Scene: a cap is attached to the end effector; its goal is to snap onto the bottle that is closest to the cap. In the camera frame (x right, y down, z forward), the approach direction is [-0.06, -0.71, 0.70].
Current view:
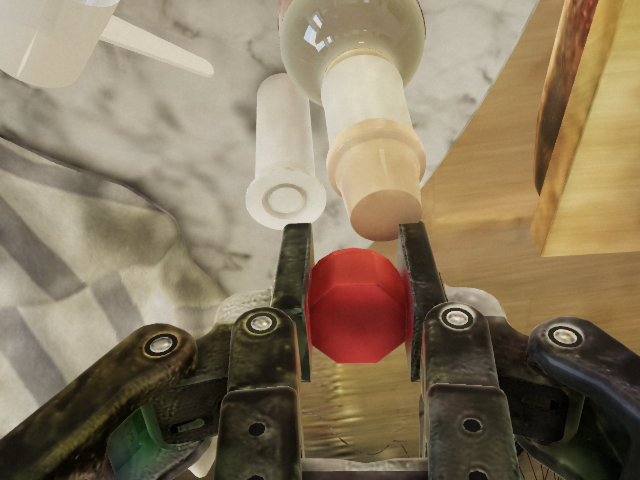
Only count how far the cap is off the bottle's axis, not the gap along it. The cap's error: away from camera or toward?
Away from the camera.
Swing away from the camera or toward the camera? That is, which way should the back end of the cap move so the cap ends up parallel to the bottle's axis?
Away
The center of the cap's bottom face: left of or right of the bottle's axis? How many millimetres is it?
Left, 10.5 mm
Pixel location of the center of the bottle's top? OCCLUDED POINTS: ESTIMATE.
(386, 216)
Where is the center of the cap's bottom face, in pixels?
(354, 288)
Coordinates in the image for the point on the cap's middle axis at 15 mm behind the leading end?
(356, 326)
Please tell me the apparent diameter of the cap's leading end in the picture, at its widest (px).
96 px
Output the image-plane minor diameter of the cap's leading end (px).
78 px
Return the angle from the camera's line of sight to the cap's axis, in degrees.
35 degrees
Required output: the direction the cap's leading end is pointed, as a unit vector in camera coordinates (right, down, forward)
[0.01, -0.51, 0.86]
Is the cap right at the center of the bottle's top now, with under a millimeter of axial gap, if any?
No
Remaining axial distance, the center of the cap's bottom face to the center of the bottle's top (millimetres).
9.8 mm
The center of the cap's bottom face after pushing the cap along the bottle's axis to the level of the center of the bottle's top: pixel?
(350, 259)
